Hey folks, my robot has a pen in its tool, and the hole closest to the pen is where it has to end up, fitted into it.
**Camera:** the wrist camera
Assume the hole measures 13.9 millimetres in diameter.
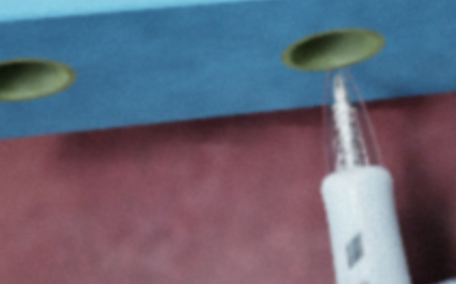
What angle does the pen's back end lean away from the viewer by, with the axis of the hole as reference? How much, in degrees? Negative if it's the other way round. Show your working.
If it were straight, the pen would be seen about 69° from end-on
It's seen about 71° from end-on
Its back end leans 71 - 69 = 2° away from the viewer, so its leading end points toward the viewer
=> 2
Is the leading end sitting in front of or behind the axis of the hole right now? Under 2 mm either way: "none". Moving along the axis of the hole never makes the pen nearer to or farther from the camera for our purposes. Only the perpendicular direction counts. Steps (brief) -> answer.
Leading end at (336, 68), hole at (333, 50)
Gap along the axis ≈ 1.2 mm
Pushed straight in, it lands at (335, 60)
Its miss has a component of 10.7 px away from the viewer
Scale that way ≈ 2.34 px/mm
Offset = 10.7 / 2.34 = 4.6 mm
=> behind
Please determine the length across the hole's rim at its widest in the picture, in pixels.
90 px
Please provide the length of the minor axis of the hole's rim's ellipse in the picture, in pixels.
33 px
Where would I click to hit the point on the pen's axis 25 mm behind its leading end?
(364, 226)
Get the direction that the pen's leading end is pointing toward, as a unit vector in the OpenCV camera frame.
[-0.16, -0.89, 0.42]
